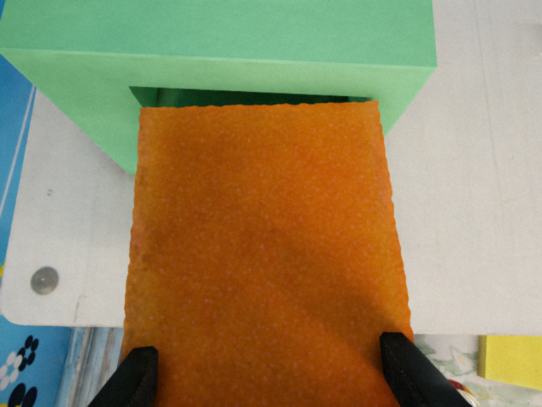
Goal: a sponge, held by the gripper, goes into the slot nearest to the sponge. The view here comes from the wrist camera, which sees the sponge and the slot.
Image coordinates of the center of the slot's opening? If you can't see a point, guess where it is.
(249, 110)

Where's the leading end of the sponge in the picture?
(260, 121)

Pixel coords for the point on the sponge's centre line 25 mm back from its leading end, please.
(263, 199)

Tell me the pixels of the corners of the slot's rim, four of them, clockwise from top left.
(128, 86), (367, 96), (350, 130), (151, 122)

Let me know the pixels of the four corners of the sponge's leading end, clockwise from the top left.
(139, 106), (378, 99), (360, 133), (160, 140)

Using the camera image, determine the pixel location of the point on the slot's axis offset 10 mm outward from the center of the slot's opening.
(247, 140)

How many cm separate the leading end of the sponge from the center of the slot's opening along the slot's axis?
0.44 cm

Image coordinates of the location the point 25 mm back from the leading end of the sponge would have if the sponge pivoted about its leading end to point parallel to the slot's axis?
(256, 200)

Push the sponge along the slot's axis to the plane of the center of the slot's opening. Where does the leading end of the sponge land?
(260, 108)

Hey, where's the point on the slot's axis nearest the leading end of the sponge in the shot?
(248, 123)

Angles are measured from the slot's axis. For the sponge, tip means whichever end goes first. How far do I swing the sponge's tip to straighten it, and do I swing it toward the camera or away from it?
2.2°, toward the camera

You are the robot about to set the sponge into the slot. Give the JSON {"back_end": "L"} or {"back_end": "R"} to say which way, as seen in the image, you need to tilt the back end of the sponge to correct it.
{"back_end": "L"}

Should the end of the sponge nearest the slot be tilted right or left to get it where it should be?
right

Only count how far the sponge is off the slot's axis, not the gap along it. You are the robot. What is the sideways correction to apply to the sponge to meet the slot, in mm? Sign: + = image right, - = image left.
-3.5 mm

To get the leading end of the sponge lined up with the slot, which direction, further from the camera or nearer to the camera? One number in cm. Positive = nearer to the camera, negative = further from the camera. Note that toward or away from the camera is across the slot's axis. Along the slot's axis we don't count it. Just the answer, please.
-0.21
